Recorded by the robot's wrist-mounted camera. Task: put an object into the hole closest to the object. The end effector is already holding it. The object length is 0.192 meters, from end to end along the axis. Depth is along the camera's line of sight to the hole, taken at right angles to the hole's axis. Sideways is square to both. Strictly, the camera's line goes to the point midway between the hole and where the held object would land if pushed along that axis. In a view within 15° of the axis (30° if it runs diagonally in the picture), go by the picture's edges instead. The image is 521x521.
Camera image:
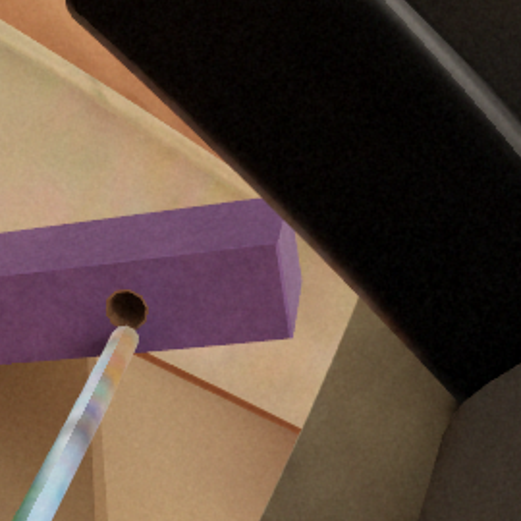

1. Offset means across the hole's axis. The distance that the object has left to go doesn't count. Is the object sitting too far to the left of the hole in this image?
No

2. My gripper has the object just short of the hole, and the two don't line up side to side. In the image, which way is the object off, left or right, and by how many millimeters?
Right, 2.8 mm

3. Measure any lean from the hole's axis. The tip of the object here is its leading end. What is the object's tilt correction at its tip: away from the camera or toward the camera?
The tip needs 1.7° toward the camera.

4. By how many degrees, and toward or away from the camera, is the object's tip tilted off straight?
1.7 degrees, away from the camera.

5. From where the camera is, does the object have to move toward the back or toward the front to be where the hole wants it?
front

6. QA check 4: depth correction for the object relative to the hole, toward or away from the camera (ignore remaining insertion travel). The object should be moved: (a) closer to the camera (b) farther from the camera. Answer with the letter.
a
